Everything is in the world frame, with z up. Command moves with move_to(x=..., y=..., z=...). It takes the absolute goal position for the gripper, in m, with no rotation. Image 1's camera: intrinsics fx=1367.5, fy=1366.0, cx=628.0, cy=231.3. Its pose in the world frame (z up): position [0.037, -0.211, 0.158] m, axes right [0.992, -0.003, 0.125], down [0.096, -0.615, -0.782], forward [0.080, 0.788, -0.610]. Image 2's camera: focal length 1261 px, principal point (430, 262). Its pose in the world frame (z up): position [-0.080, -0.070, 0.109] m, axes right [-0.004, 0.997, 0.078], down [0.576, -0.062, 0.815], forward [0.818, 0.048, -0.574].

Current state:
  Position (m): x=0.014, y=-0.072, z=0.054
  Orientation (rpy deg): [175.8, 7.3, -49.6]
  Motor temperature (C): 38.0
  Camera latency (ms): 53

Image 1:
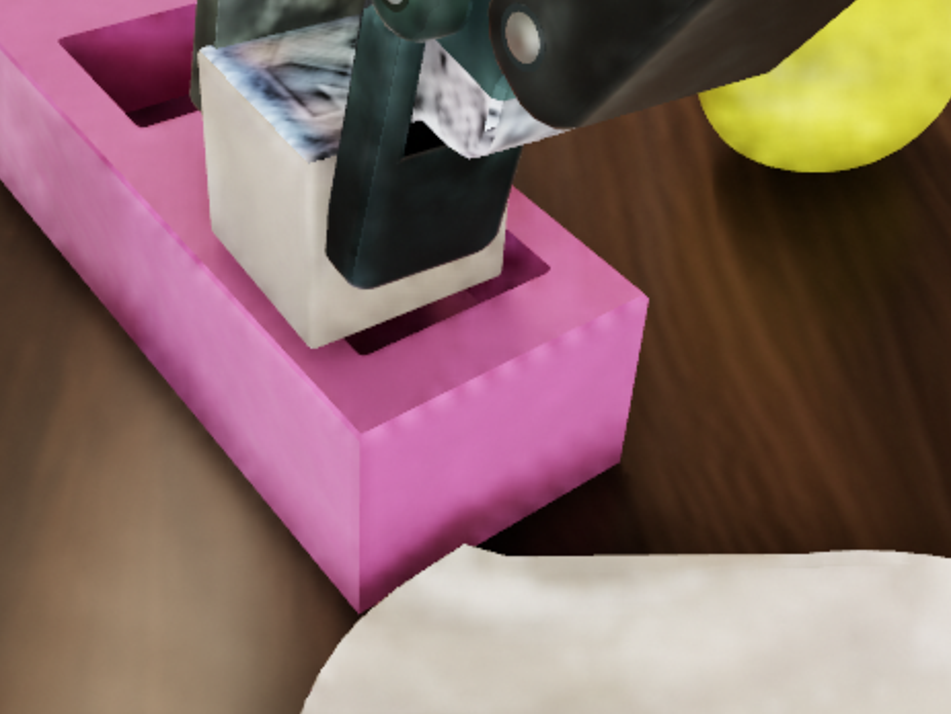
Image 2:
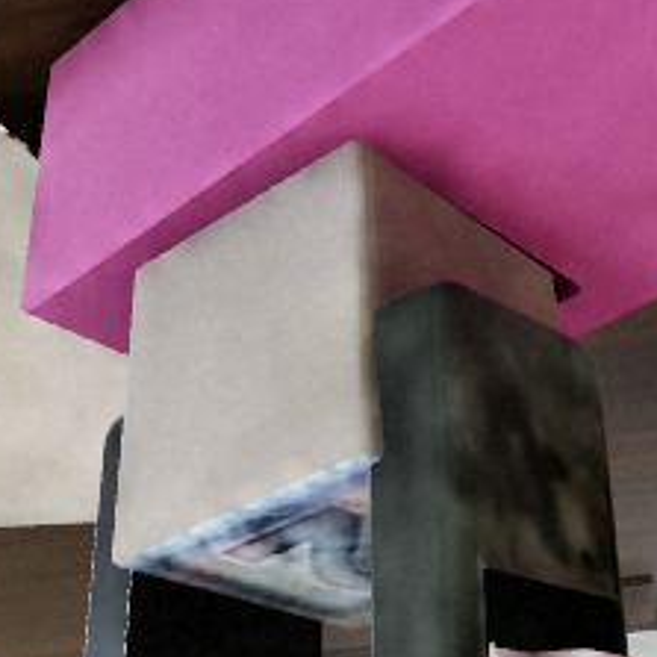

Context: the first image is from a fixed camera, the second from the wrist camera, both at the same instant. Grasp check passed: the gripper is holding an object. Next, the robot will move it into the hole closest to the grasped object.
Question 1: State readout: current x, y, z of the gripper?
x=0.014, y=-0.072, z=0.054
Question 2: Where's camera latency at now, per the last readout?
53 ms
